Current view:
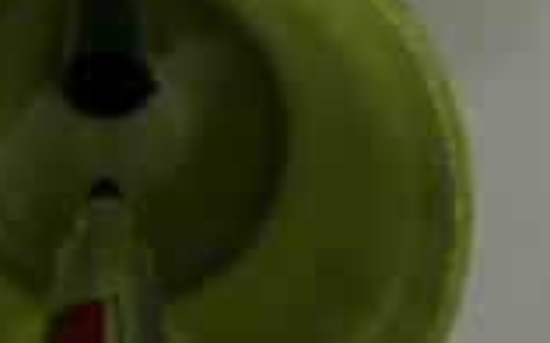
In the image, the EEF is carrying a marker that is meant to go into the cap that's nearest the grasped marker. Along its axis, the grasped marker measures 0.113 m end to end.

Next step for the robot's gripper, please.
It's lined up and straight, so push it straight in.
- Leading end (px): (105, 183)
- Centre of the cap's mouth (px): (106, 84)
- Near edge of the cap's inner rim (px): (106, 51)
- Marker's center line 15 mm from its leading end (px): (104, 252)
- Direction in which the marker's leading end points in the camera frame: [0.02, -0.64, 0.77]
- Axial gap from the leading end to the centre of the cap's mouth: 25 mm
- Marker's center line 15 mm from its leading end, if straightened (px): (104, 253)
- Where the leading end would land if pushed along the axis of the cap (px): (105, 92)
